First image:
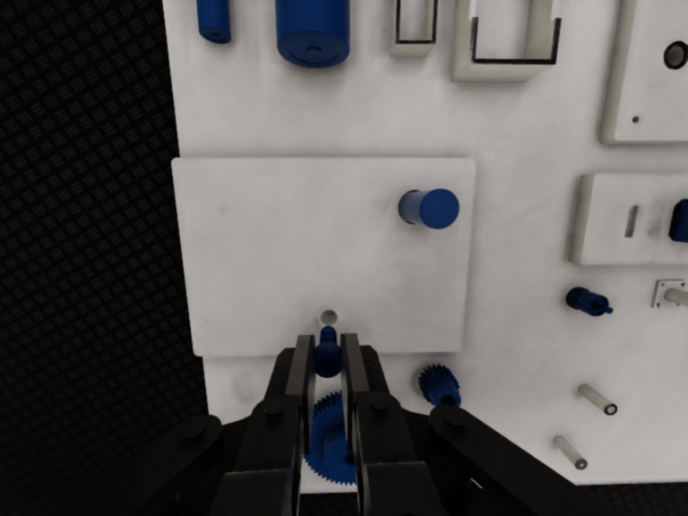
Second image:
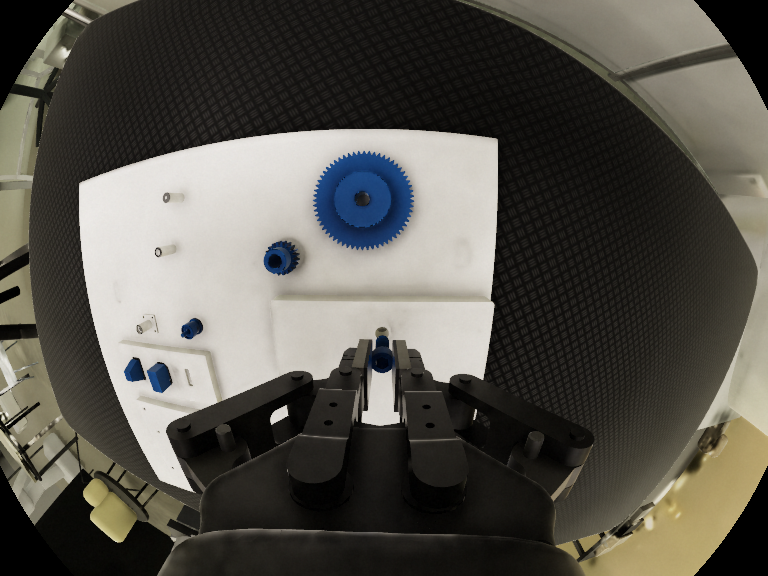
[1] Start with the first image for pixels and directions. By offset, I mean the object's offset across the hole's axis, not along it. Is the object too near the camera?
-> No
